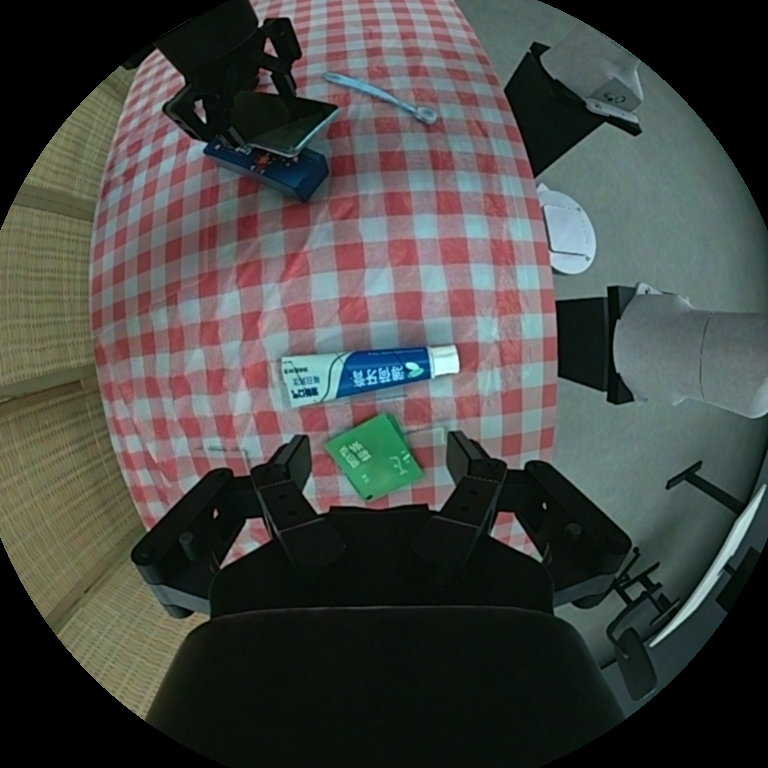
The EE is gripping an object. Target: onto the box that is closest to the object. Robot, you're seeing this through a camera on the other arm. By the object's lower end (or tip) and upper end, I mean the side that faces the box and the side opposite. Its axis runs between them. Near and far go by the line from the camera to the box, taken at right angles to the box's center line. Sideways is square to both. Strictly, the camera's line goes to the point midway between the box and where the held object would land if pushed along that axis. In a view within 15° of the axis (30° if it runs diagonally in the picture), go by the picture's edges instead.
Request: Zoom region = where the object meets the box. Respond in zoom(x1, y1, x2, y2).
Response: zoom(150, 0, 410, 260)
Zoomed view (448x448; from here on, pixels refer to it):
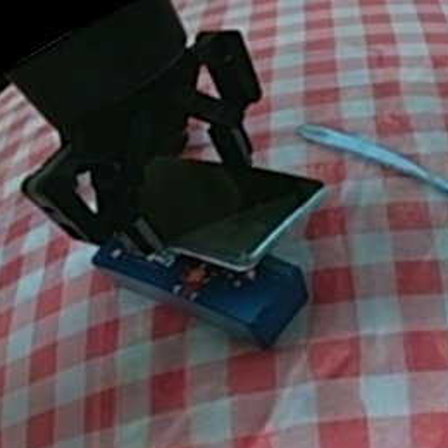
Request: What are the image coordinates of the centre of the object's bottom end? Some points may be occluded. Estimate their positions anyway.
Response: x=197, y=205
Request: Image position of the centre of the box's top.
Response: x=182, y=257
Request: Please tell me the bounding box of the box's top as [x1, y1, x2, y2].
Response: [87, 209, 299, 325]
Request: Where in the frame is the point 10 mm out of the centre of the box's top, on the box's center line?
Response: x=177, y=250
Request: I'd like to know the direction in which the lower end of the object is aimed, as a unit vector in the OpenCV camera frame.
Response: [0.08, -0.11, 0.99]
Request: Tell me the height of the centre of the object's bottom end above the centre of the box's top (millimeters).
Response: 25.4 mm
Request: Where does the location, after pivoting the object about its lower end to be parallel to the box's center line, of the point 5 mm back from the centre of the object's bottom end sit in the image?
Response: x=194, y=200
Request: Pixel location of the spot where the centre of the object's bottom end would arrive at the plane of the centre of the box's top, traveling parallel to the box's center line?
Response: x=209, y=226
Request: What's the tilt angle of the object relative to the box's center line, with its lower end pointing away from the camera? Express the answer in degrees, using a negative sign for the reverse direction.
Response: -7.4
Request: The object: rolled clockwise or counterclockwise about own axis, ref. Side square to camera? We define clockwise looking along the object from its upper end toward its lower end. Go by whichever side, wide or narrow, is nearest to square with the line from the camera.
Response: counterclockwise
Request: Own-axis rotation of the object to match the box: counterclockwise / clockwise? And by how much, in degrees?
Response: counterclockwise, 0.8°
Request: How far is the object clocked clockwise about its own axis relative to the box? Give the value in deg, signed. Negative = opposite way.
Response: 0.8
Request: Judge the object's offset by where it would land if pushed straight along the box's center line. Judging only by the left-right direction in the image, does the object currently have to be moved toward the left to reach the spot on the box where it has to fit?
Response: Yes
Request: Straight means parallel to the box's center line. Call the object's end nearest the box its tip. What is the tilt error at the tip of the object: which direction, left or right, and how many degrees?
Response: Right, 2.5°
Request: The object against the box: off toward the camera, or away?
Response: away
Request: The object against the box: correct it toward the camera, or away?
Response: toward the camera
